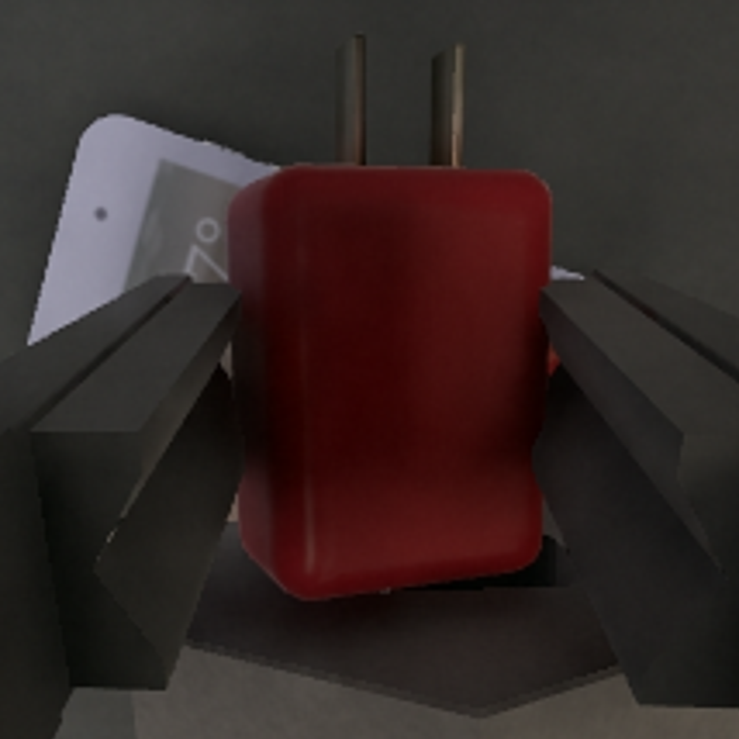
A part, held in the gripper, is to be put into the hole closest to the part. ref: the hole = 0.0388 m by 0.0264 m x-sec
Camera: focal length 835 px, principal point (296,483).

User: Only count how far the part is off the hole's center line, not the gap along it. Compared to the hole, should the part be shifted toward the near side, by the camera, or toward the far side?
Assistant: Toward the far side, 13.7 mm.

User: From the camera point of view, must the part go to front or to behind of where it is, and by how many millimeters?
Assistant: To behind, 13.7 mm

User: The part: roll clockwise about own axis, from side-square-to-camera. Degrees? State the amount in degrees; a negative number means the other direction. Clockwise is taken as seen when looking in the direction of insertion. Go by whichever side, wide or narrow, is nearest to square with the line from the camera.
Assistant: -24

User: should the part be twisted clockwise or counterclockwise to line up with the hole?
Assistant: clockwise

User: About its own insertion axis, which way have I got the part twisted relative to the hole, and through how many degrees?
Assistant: Counterclockwise, through 22 degrees.

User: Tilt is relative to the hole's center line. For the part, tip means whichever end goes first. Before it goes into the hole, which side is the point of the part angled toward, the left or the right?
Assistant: It's angled toward the left.

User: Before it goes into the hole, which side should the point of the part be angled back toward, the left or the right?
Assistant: It should be angled back toward the right.

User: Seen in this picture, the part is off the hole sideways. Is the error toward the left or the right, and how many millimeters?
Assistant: Toward the left, 6.9 mm

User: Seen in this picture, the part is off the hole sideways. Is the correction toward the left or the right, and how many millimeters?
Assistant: Toward the right, 6.9 mm

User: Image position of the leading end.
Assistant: (386,567)

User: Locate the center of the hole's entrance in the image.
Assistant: (436,559)

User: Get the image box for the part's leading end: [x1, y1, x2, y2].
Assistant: [244, 532, 541, 611]

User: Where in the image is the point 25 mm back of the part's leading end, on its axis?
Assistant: (385,377)

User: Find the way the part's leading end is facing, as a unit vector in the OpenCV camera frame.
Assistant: [0.03, 0.98, 0.22]

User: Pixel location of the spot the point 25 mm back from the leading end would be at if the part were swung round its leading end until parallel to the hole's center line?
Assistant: (379,378)

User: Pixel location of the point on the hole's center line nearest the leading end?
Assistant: (435,536)

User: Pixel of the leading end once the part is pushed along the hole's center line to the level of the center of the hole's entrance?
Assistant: (387,591)
